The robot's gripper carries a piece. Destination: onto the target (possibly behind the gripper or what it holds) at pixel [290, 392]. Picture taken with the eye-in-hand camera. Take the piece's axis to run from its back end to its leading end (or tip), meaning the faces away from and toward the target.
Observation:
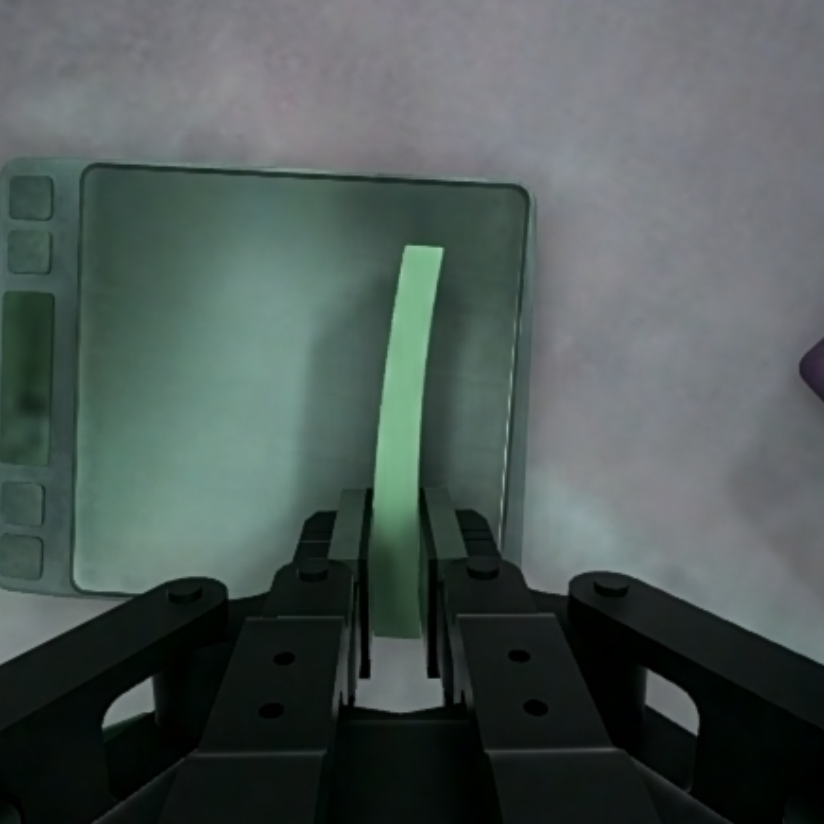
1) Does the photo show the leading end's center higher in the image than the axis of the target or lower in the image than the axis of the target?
lower
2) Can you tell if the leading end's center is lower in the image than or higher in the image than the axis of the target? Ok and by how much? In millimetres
9 mm lower
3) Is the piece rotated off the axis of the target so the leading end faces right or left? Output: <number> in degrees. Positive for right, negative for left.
-3
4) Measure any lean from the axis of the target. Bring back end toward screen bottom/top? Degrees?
Toward screen top, 4°
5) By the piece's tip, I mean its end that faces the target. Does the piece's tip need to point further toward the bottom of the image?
Yes
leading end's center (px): (402, 433)
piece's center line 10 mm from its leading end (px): (403, 440)
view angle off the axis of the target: 10°
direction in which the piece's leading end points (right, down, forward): [-0.01, -0.09, 1.00]
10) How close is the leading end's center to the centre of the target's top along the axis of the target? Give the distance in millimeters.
Can't tell exactly when looking along the axis: about 0 to 16 mm. A side view would help.
